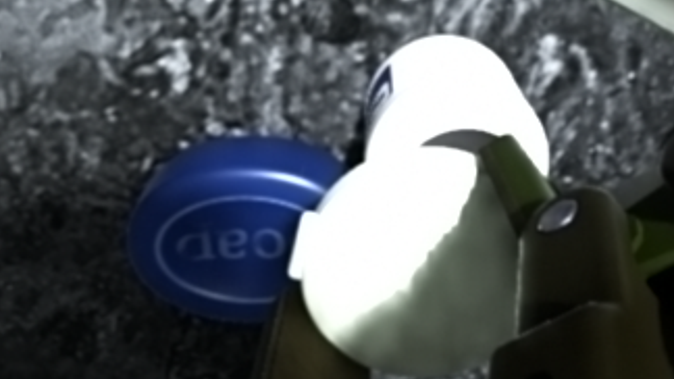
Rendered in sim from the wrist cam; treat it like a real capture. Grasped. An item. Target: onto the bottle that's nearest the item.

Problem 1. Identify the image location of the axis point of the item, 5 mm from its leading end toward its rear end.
(426, 271)
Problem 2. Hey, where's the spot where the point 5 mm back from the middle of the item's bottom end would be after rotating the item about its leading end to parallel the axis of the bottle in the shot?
(426, 271)
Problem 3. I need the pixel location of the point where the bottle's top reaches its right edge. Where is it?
(538, 176)
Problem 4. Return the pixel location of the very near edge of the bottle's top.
(449, 122)
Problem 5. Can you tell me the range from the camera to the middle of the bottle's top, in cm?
18.4 cm
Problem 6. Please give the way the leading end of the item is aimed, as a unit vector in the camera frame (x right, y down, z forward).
[-0.05, -0.42, 0.90]
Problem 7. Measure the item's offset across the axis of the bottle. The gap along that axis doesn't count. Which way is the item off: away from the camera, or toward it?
toward
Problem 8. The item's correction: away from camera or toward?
Away from the camera.
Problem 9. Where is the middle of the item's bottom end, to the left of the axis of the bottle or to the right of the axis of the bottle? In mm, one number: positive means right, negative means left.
-11
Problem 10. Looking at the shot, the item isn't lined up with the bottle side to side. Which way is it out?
Left
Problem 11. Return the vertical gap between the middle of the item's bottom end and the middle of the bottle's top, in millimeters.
47 mm
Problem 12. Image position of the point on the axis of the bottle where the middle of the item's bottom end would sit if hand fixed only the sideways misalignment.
(493, 299)
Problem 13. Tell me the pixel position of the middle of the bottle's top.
(463, 193)
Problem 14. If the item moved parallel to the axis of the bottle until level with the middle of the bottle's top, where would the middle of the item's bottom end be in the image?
(409, 158)
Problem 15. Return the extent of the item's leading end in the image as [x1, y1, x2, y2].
[304, 146, 541, 354]
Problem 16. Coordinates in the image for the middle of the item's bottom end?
(424, 257)
